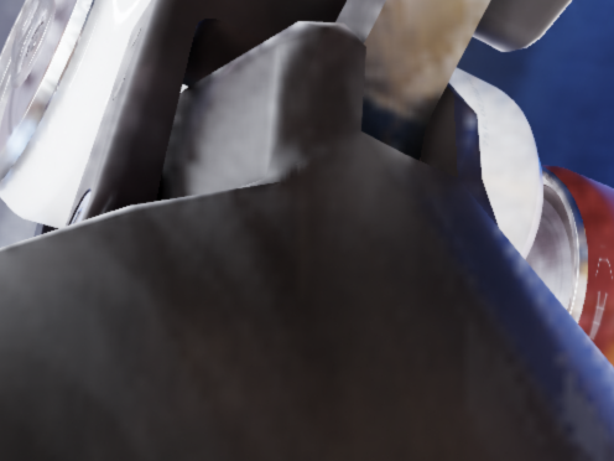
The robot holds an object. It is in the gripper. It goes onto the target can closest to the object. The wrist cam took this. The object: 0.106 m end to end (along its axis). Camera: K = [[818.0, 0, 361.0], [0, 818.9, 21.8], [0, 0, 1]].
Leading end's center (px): (470, 210)
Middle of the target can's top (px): (489, 275)
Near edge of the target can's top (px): (572, 309)
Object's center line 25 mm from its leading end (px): (388, 178)
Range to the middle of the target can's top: 19.3 cm
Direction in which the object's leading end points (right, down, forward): [0.79, 0.39, 0.47]
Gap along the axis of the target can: 2.5 mm
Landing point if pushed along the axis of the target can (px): (478, 212)

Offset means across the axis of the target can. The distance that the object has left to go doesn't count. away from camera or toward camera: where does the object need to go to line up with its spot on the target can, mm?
toward camera, 10.1 mm

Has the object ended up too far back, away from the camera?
Yes

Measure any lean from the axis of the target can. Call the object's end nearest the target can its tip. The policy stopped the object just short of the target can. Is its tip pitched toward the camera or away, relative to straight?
Its tip is pitched away from the camera.
